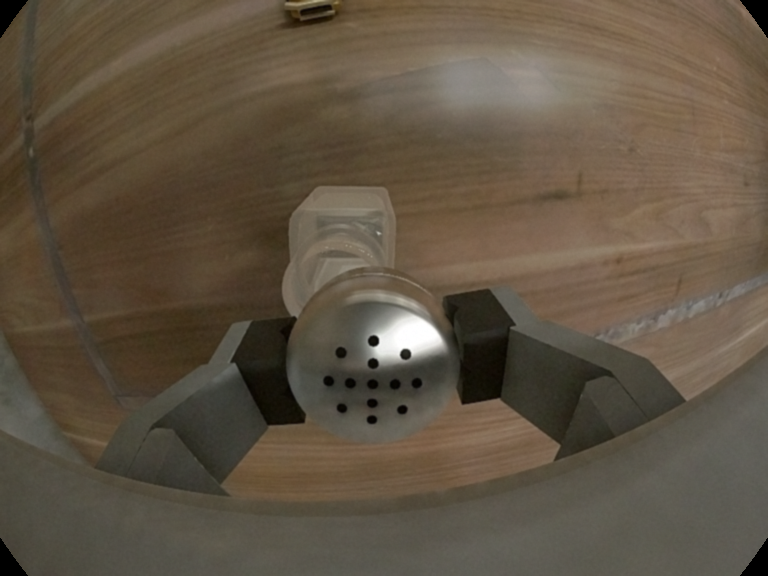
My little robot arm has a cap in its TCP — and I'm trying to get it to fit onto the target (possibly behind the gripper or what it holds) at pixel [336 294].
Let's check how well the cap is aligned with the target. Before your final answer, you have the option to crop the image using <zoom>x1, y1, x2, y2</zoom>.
<zoom>220, 180, 510, 470</zoom>
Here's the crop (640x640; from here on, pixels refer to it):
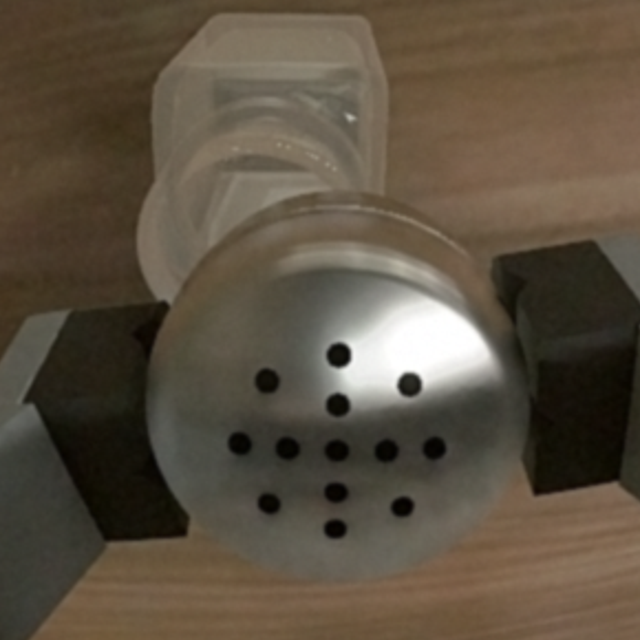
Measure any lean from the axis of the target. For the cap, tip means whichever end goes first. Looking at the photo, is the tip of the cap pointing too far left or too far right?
It's pointing too far right.
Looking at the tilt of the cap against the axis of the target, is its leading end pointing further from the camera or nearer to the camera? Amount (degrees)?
further, 15 deg
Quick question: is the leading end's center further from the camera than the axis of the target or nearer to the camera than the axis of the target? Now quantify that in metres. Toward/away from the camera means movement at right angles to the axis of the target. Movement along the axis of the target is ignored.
further, 0.0018 m
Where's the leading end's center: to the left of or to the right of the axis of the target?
right
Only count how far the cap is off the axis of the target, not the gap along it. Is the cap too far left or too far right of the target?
right
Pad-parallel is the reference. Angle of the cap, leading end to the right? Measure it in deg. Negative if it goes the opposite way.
-1
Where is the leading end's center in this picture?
(339, 351)
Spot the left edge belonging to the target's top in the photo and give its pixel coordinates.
(135, 244)
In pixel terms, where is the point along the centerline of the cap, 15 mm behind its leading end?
(337, 409)
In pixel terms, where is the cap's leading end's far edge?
(326, 491)
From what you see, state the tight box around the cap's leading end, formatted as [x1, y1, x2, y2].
[181, 190, 498, 491]
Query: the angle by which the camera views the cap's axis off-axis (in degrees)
18 deg
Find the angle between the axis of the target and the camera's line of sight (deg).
26 deg
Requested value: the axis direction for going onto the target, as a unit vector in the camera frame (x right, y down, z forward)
[-0.06, -0.41, 0.91]
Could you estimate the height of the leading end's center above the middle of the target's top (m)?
0.0181 m
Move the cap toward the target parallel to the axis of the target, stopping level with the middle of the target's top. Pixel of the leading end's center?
(335, 271)
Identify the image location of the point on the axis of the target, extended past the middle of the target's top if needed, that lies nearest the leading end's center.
(242, 330)
